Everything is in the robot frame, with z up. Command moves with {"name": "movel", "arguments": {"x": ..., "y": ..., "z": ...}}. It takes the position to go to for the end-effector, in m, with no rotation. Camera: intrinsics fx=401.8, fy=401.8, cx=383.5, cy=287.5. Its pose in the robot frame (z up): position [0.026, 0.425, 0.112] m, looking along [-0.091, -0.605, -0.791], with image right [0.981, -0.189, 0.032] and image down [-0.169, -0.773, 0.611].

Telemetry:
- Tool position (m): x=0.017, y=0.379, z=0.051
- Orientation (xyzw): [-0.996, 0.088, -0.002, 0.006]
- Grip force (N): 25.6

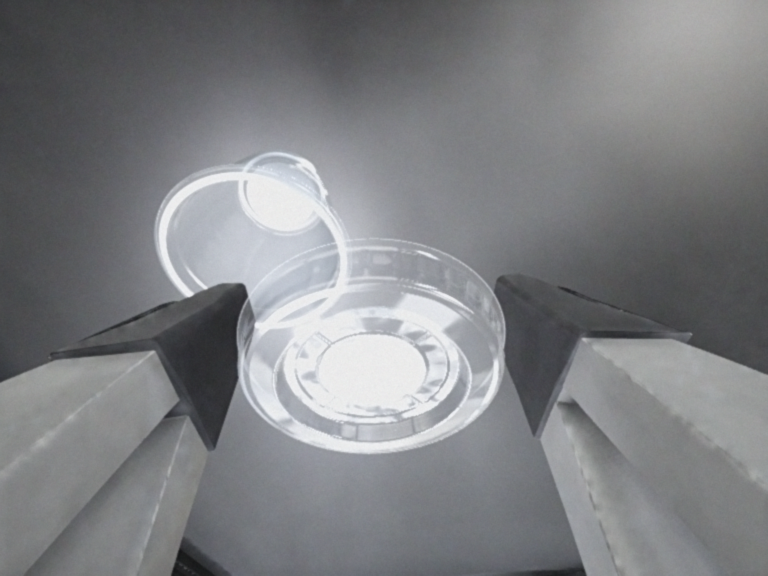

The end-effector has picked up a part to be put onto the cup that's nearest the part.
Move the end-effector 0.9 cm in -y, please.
{"name": "movel", "arguments": {"x": 0.017, "y": 0.370, "z": 0.051}}

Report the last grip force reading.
25.6 N
